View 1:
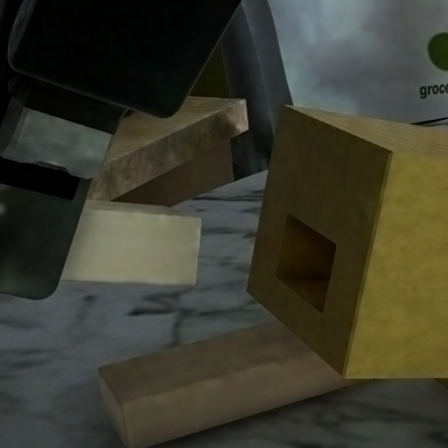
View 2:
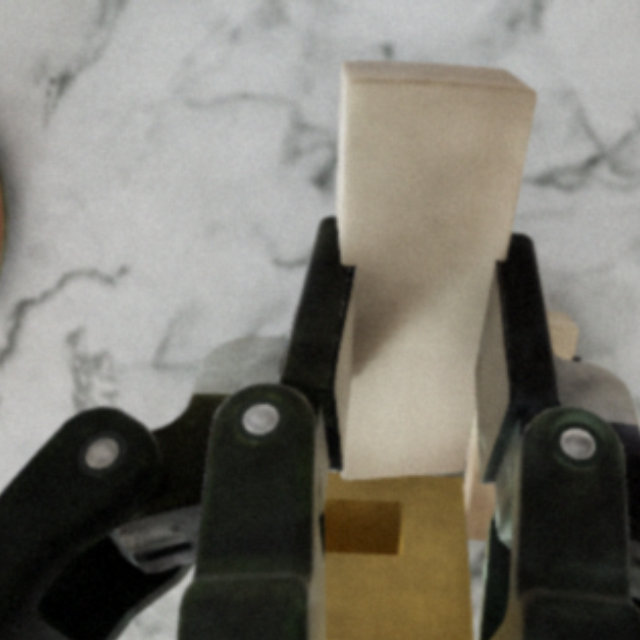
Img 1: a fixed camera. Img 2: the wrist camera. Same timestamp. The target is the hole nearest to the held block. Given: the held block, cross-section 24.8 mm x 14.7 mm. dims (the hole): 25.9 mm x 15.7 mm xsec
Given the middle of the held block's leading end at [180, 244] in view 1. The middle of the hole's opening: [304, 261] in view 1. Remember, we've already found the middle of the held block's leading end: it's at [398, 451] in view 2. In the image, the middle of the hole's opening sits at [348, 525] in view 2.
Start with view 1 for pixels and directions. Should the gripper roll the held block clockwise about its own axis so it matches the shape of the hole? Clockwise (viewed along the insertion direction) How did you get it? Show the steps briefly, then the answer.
Across its leading end, its midline runs from [177, 277] to [183, 211]
Matched to the hole, that would run from [175, 276] to [185, 212]
So it's rolled about 9° counterclockwise
Answer: Yes
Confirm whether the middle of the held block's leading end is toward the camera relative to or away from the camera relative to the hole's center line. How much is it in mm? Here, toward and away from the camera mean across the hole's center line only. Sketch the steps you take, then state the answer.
View 1: leading end at [180, 244], hole at [304, 261]
View 2: leading end at [398, 451], hole at [348, 525]
Let g be the gap along the axis, d the offset away from view 1's camera, and s the offset downward in view 1
s ≈ -1.9 mm
In view 1 it looks 27.4 mm out along the axis: 0.89 g + 0.45 d = 27.4
In view 2 it looks 10.5 mm across the axis (right is positive): 0.98 d - 0.2 s = 10.5
Solving: g = 25.6 mm, d = 10.3 mm
Answer: Away, 10.3 mm
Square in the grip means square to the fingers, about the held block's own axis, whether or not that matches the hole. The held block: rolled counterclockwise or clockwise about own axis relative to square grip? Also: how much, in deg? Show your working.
Across its leading end, its midline runs from [177, 277] to [183, 211]
Square in the fingers, that would run from [175, 275] to [185, 212]
So it's rolled about 10° counterclockwise
Answer: Counterclockwise, 10°
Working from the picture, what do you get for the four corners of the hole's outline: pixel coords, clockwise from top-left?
[287, 212], [336, 244], [322, 314], [275, 276]
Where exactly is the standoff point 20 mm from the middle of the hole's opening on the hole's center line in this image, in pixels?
[221, 256]
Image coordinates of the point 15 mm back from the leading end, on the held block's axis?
[112, 240]
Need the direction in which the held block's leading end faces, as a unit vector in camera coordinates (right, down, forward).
[0.86, 0.04, 0.51]
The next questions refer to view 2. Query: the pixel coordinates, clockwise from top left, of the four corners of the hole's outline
[298, 497], [403, 501], [403, 555], [291, 550]
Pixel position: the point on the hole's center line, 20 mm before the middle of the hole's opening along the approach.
[347, 470]
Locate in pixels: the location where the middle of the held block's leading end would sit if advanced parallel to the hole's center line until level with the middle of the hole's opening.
[393, 524]
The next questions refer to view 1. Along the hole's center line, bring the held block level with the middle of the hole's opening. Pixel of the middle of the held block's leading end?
[284, 251]
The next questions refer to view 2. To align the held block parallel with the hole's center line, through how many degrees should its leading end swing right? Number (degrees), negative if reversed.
0
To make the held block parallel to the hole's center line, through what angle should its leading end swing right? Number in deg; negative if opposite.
0
